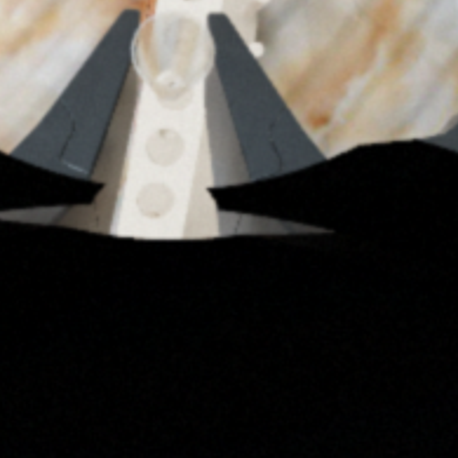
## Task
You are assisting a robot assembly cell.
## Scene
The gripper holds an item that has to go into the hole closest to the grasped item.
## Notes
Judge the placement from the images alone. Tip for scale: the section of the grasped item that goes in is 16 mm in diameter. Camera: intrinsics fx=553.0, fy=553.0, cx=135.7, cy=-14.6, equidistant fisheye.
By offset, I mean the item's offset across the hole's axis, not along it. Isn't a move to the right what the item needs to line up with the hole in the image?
Yes
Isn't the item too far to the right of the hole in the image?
No
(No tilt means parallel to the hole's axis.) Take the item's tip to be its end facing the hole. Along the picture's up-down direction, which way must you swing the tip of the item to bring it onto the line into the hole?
Upward
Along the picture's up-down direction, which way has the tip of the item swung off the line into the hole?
Downward
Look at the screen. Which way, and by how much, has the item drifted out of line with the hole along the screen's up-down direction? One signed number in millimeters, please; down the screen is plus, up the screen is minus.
-3.8 mm
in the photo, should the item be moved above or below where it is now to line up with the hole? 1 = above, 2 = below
2
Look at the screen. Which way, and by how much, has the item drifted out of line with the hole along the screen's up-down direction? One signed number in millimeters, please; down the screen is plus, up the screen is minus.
-3.8 mm
